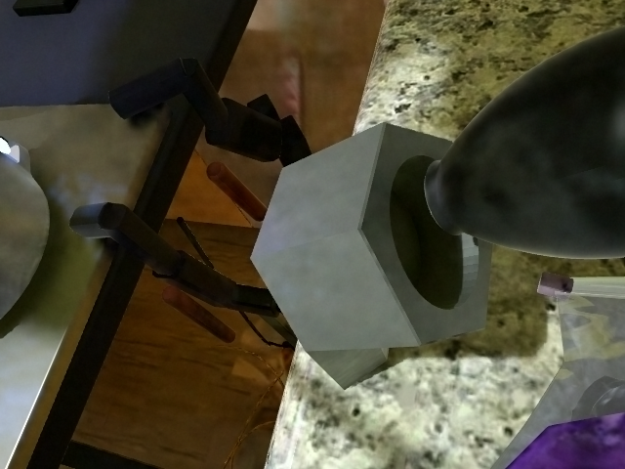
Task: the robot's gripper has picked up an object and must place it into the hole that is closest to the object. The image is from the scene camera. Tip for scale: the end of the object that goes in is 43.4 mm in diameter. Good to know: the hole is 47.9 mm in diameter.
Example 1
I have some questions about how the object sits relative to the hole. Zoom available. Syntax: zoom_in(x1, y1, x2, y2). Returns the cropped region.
zoom_in(245, 30, 625, 410)
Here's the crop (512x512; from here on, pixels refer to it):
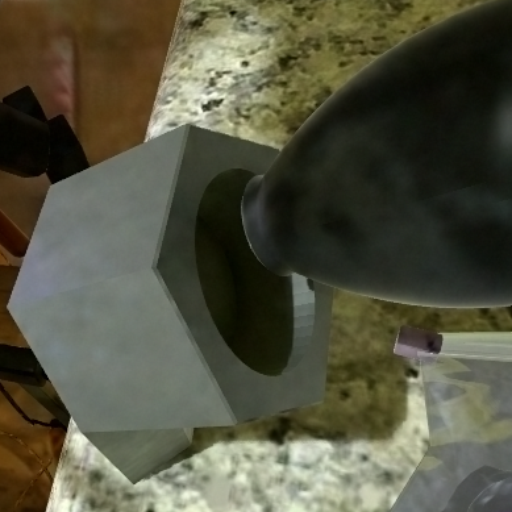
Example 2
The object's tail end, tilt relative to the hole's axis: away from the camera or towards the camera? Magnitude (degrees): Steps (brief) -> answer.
If it were straight, the object would be seen about 61° from end-on
It's seen about 61° from end-on
Its tail end leans 61 - 61 = 0°
Answer: 0°
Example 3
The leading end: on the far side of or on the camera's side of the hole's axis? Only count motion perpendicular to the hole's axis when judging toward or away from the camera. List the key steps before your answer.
Leading end at (269, 226), hole at (260, 270)
Gap along the axis ≈ 1.2 mm
Pushed straight in, it lands at (264, 227)
Its miss has a component of 14.8 px away from the camera
Scale that way ≈ 2.25 px/mm
Offset = 14.8 / 2.25 = 6.6 mm
Answer: far side
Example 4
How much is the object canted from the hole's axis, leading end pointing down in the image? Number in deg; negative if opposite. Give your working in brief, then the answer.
Leading end at (269, 226)
30 mm back along its center line: (398, 187)
If it were straight, that would be at (399, 189)
The difference has a component of 2.3 px up in the image
At about 4.97 px/mm, that's 2.3 / 4.97 = 0.5 mm
Its tail end leans asin(0.5 / 30) = 1° that way, so its leading end points down in the image
Answer: +1
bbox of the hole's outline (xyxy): [194, 168, 314, 376]
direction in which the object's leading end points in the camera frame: [-0.68, 0.21, 0.71]
